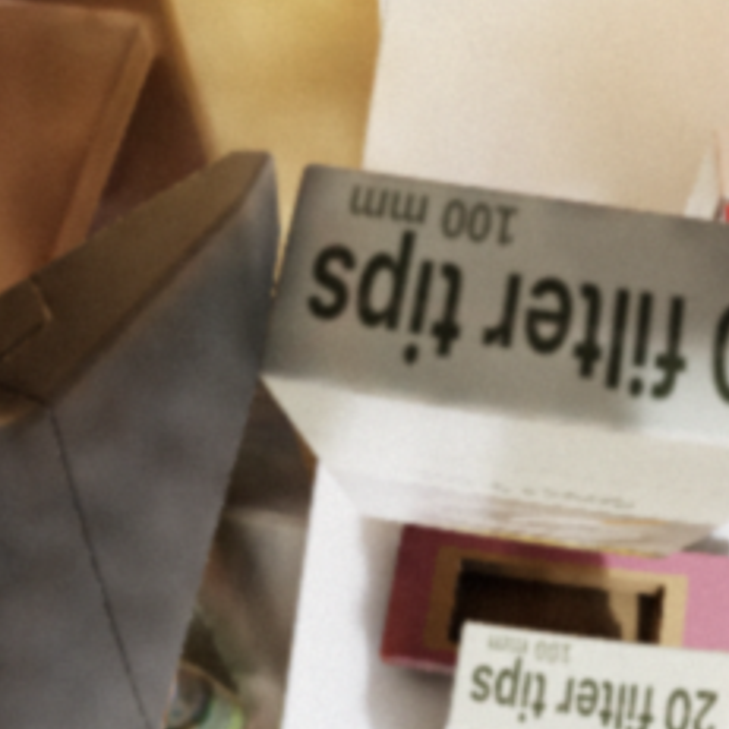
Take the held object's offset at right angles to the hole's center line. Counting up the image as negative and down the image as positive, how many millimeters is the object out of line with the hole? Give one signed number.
-4.7 mm
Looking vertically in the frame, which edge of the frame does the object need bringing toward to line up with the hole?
The bottom edge
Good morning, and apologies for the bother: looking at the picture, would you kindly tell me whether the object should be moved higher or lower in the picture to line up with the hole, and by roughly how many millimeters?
Lower, by 4.7 mm
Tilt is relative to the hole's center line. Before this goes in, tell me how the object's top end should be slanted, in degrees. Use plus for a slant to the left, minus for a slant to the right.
-2°
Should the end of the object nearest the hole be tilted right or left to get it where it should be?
left
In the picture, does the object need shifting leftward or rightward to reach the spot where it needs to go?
It needs shifting rightward.
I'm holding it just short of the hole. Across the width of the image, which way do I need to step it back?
To the right.
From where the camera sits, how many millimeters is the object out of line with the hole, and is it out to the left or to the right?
17.4 mm, to the left
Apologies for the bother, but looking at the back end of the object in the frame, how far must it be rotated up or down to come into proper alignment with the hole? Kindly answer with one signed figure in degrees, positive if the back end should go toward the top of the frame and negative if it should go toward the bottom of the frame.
+8°
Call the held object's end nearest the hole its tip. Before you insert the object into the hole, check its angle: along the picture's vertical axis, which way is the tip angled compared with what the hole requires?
Up
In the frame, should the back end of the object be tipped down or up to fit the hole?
up
